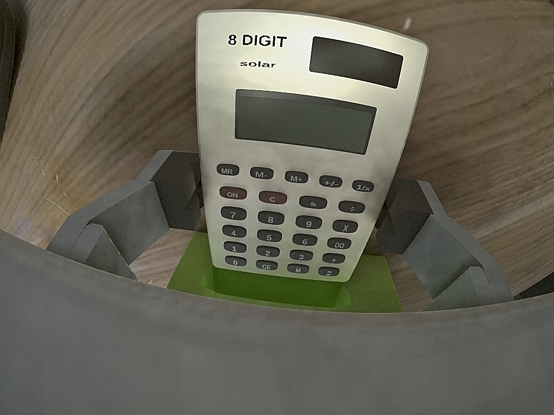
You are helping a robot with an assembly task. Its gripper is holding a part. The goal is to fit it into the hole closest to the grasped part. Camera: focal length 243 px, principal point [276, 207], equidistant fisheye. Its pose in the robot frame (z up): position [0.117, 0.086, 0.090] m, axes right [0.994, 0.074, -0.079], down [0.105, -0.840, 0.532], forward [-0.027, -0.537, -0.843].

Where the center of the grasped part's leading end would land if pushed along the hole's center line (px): [278, 280]
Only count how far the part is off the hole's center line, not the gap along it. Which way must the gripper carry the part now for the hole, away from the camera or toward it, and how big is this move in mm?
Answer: Toward the camera, 4.4 mm.
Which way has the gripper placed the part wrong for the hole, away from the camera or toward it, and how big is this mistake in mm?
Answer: Away from the camera, 4.4 mm.
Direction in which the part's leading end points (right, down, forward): [-0.11, 0.79, 0.60]
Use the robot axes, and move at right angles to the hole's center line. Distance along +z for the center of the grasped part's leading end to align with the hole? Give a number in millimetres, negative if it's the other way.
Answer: 4.4
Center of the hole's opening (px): [277, 288]
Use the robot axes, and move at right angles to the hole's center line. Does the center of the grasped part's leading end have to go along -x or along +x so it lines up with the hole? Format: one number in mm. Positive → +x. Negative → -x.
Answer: -0.1
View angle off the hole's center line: 38.7°
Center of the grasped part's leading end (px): [279, 271]
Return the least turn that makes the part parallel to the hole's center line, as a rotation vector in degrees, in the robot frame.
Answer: [-5, 0, 0]
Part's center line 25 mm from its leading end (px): [288, 225]
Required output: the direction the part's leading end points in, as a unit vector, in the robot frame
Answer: [-0.04, -1.00, -0.08]
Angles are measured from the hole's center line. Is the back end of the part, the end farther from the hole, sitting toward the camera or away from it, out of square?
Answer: Toward the camera
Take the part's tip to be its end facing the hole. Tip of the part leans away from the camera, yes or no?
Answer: Yes
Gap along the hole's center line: 5.3 mm
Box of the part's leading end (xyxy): [214, 257, 343, 283]
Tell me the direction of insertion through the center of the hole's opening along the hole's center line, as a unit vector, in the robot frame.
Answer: [-0.04, -1.00, 0.00]
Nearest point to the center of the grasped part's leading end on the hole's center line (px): [278, 280]
